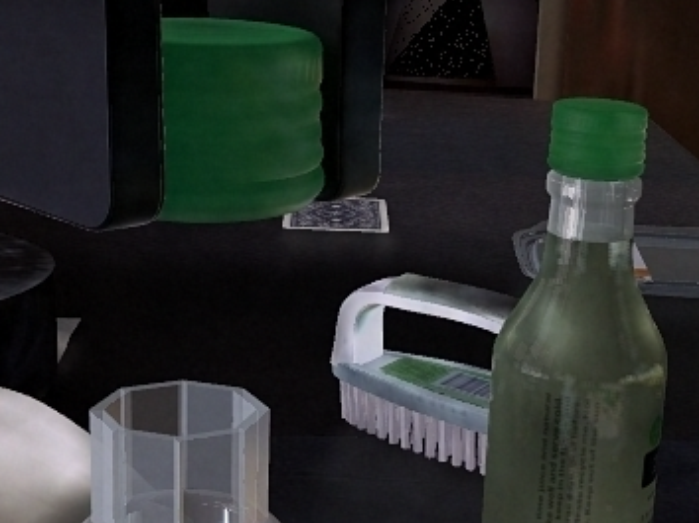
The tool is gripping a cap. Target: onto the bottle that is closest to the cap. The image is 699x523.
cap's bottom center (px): (203, 198)
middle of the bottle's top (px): (180, 409)
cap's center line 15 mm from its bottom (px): (202, 57)
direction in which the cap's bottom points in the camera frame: [-0.06, 0.95, 0.30]
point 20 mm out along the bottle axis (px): (180, 242)
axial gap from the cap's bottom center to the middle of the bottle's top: 26.7 mm
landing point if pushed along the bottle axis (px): (202, 431)
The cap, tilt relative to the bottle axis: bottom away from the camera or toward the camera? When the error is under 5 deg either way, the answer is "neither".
neither
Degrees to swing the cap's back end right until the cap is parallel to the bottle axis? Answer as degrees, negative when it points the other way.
1
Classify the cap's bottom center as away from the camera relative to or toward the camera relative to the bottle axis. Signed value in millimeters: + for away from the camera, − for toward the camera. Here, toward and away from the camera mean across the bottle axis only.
-7.2
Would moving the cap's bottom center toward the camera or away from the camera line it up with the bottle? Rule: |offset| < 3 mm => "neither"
away
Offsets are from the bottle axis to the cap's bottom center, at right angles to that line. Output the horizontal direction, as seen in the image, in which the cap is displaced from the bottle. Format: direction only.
right
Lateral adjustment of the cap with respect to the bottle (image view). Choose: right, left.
Left
